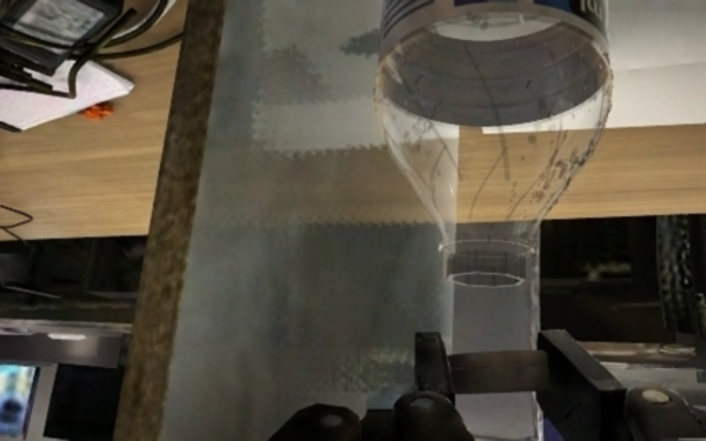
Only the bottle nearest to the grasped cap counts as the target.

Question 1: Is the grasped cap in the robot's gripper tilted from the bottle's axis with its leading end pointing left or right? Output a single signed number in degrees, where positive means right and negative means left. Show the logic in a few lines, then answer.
Leading end at (493, 354)
10 mm back along its center line: (497, 393)
If it were straight, that would be at (493, 393)
The difference has a component of 4.6 px right
At about 4.02 px/mm, that's 4.6 / 4.02 = 1.1 mm
Its rear end leans asin(1.1 / 10) = 6° that way, so its leading end points left
Final answer: -6

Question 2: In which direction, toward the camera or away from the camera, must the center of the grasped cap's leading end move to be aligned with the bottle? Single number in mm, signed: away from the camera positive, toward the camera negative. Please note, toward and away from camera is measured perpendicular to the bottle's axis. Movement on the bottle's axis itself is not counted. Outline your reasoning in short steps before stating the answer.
Leading end at (493, 354), bottle at (485, 280)
Gap along the axis ≈ 19.1 mm
Pushed straight on, it lands at (494, 281)
Its miss has a component of 1.2 px away from the camera
Scale that way ≈ 0.7 px/mm
Offset = 1.2 / 0.7 = 1.7 mm
Final answer: -1.7

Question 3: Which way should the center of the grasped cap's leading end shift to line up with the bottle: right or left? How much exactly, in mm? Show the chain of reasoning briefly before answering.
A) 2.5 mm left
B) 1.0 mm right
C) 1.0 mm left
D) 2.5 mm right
Leading end at (493, 354), bottle at (485, 280)
Gap along the axis ≈ 19.1 mm
Pushed straight on, it lands at (494, 281)
Its miss has a component of 9.4 px right
Scale that way ≈ 3.83 px/mm
Offset = 9.4 / 3.83 = 2.5 mm
Final answer: A

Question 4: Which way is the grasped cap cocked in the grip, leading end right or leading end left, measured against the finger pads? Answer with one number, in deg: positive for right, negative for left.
-1

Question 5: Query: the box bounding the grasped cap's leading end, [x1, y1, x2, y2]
[442, 350, 546, 357]

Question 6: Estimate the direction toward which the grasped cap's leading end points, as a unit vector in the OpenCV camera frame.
[-0.04, -0.96, 0.27]

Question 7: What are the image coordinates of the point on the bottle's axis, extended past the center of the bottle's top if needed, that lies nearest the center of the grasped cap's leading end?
(483, 353)

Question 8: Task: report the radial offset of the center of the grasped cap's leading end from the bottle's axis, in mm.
3.0 mm
